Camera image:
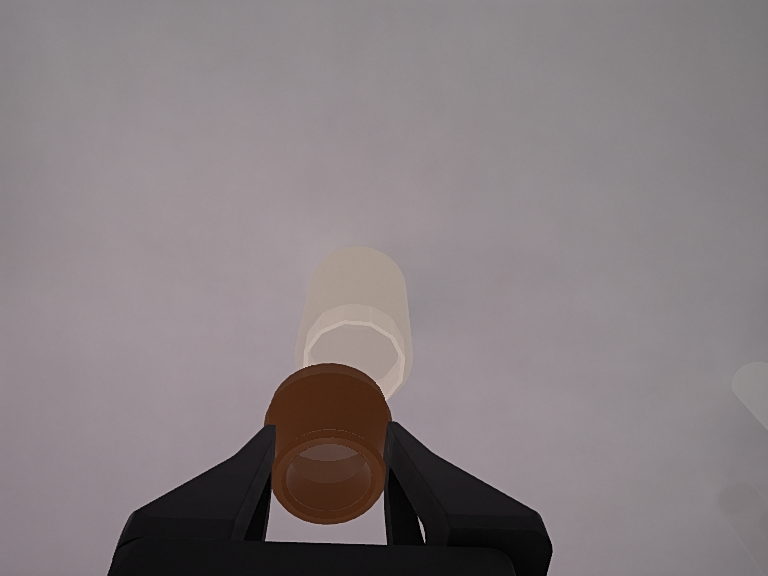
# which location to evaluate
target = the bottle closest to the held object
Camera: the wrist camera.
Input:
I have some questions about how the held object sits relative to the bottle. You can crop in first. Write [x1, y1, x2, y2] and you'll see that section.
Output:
[150, 270, 440, 560]
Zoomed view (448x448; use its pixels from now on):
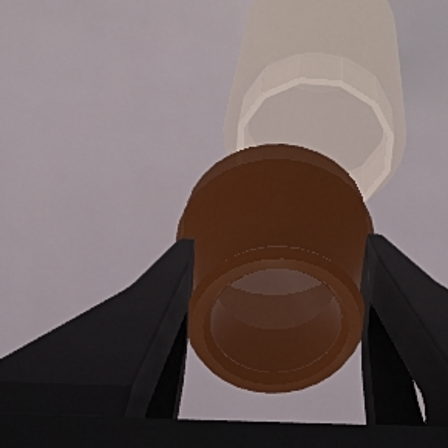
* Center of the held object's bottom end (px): (275, 222)
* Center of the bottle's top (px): (314, 148)
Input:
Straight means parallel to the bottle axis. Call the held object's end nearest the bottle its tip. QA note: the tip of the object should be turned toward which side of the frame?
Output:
Right
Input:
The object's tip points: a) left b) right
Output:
a
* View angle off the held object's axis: 35°
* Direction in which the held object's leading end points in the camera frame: [-0.08, -0.41, 0.91]
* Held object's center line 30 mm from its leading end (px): (276, 314)
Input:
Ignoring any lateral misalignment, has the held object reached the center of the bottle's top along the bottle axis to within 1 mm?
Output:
No
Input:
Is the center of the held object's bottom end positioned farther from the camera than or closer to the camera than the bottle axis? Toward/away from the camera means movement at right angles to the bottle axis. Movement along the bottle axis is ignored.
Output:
Farther
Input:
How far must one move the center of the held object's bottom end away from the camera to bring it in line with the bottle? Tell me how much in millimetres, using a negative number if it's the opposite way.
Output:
-13
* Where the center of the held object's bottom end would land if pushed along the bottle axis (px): (278, 195)
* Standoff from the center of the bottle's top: 11 mm
